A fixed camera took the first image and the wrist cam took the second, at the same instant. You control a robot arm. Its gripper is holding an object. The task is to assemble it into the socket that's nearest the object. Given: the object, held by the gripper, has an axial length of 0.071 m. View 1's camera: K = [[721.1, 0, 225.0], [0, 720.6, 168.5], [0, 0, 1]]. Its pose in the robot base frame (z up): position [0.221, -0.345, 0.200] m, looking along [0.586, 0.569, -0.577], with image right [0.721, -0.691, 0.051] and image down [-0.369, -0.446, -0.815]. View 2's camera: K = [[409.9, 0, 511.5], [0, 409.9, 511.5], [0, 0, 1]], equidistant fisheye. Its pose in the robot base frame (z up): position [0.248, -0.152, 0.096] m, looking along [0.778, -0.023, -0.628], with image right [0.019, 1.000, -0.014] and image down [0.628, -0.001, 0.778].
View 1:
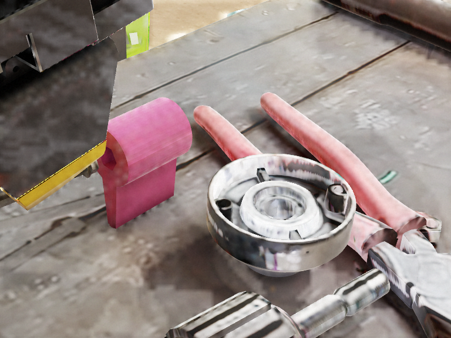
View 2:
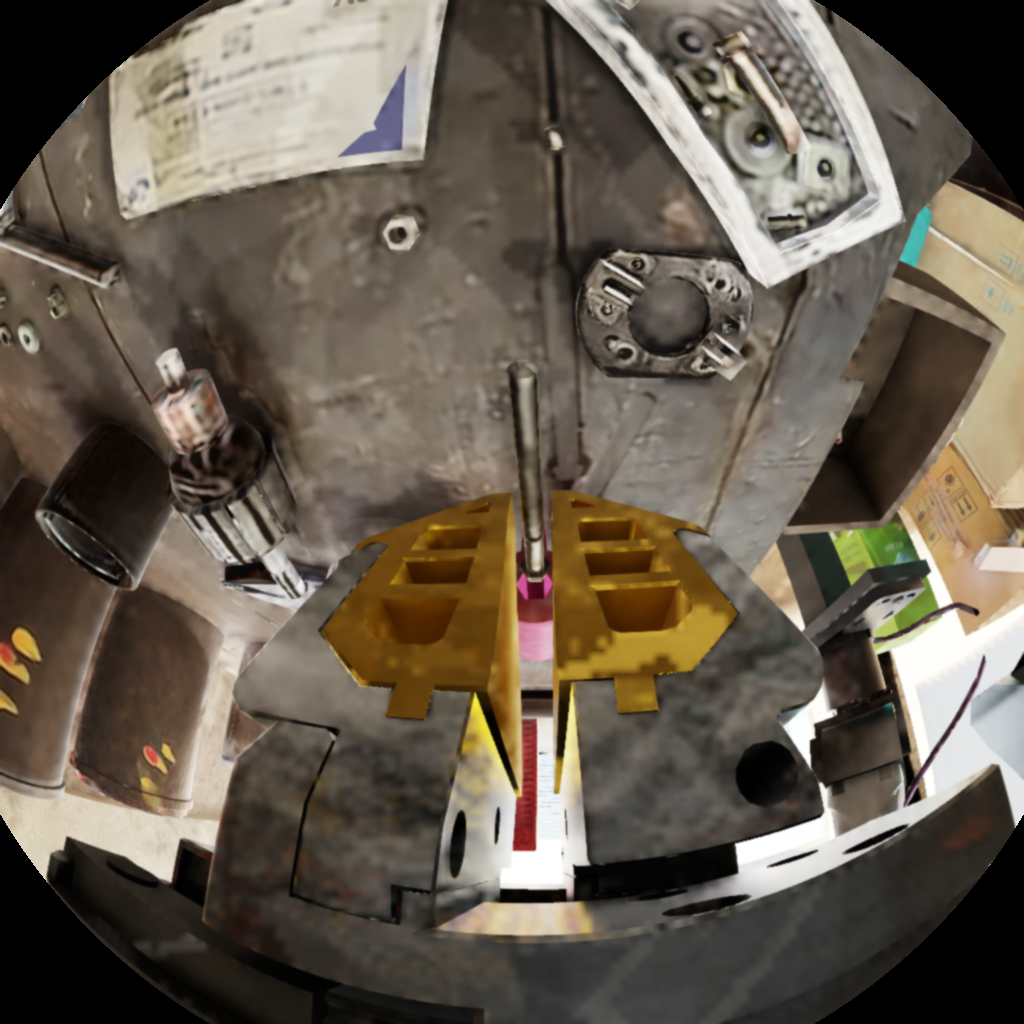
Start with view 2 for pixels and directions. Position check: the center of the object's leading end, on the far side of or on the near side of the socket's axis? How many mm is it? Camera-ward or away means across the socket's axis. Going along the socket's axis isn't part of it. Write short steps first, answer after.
View 2: leading end at x=535, y=572, socket at x=534, y=584
View 1: leading end at x=93, y=163, socket at x=107, y=157
Let g be the gap along the axis, d the offset away from view 2's camera, and s the offset to the right in view 2
s ≈ 0.5 mm
In view 2 it looks 3.4 mm out along the axis: 0.48 g + 0.88 d = 3.4
In view 1 it looks 5.9 mm out along the axis: 0.86 g + 0.32 d + 0.39 s = 5.9
Solving: g = 6.5 mm, d = 0.3 mm
Final answer: Far side, 0.3 mm
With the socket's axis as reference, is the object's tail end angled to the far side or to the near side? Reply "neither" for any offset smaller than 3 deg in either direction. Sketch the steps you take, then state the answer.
If it were straight, the object would be seen about 30° from end-on
It's seen about 25° from end-on
Its tail end leans 30 - 25 = 5° to the near side, so its leading end points to the far side
Final answer: Near side
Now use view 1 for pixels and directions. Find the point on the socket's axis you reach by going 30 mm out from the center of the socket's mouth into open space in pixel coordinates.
x=44, y=188
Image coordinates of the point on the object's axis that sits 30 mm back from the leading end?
x=28, y=189
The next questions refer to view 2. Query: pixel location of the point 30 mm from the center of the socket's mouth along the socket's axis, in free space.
x=530, y=523
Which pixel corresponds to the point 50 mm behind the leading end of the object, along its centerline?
x=528, y=455
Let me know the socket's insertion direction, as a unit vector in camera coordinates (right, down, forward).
[0.08, 0.63, 0.78]
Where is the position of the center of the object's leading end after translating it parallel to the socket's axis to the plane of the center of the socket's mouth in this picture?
x=536, y=583
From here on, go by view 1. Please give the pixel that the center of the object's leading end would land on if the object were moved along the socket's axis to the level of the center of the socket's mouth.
x=106, y=157
